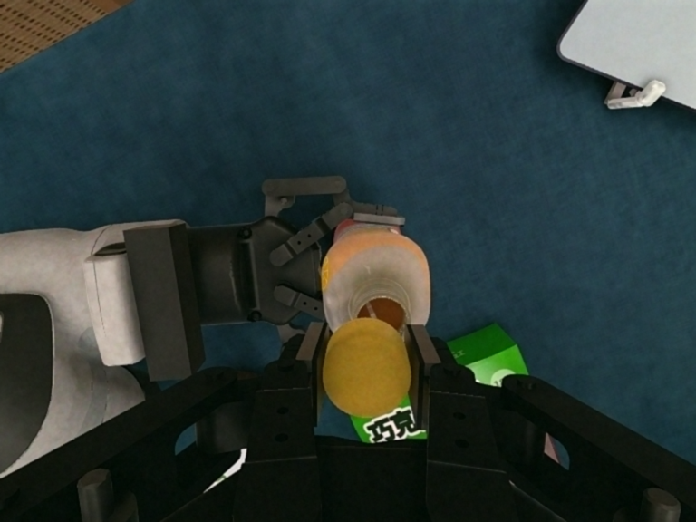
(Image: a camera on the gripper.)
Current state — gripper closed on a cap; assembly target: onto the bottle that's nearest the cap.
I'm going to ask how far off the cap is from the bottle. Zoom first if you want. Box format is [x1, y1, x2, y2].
[280, 250, 440, 410]
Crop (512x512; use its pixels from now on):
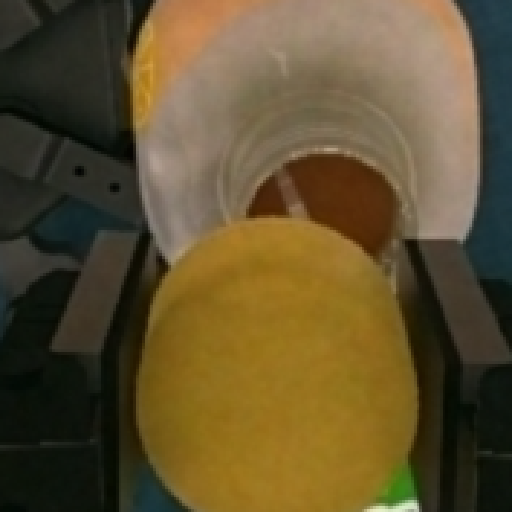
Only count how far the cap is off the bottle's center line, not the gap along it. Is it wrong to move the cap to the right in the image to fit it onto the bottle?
No
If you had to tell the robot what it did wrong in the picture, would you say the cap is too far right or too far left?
I'd say it's too far left.
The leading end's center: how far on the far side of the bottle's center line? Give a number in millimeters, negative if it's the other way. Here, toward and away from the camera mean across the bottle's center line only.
2.9
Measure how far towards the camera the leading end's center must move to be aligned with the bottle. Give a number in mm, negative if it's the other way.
2.9
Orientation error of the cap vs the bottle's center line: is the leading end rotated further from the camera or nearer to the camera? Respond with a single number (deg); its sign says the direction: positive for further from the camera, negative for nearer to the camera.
2
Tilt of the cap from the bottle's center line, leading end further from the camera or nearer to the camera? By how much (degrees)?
2° further
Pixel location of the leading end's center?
(275, 339)
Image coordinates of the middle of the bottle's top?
(325, 232)
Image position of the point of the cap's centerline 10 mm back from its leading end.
(275, 376)
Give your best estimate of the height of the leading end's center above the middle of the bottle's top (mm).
25.2
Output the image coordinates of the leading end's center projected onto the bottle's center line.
(340, 308)
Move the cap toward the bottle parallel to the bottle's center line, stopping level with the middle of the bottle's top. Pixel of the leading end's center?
(269, 260)
